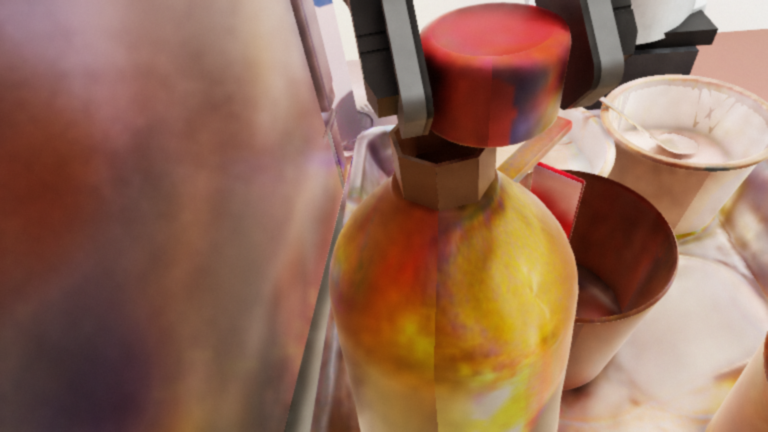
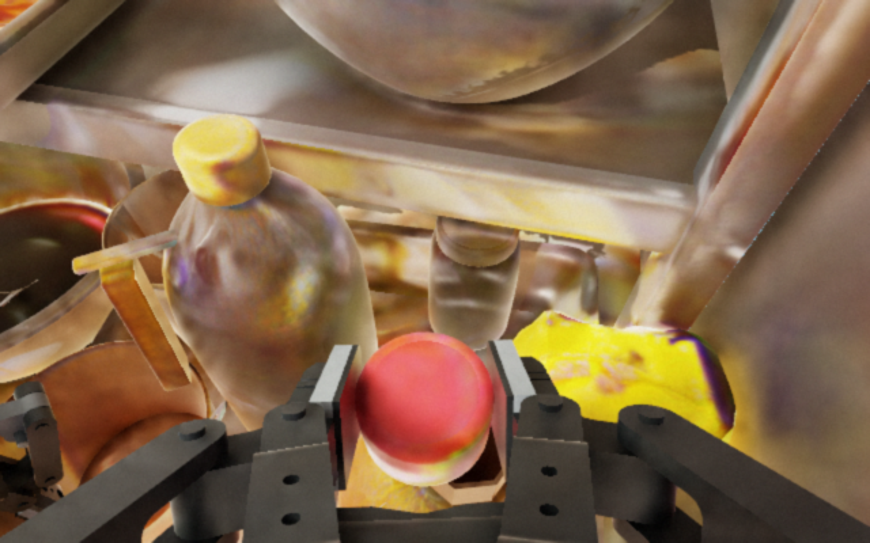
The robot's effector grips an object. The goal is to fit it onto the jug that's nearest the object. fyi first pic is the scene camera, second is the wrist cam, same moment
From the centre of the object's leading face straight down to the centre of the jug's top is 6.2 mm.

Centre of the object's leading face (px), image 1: [487, 109]
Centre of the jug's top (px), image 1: [441, 132]
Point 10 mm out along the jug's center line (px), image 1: [439, 101]
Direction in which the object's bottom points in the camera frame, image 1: [0.13, 0.69, 0.71]
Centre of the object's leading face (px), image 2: [425, 422]
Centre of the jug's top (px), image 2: [468, 437]
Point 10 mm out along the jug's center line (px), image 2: [471, 423]
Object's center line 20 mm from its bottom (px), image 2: [425, 392]
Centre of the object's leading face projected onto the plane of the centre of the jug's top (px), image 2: [425, 430]
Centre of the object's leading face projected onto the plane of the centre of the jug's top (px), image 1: [487, 128]
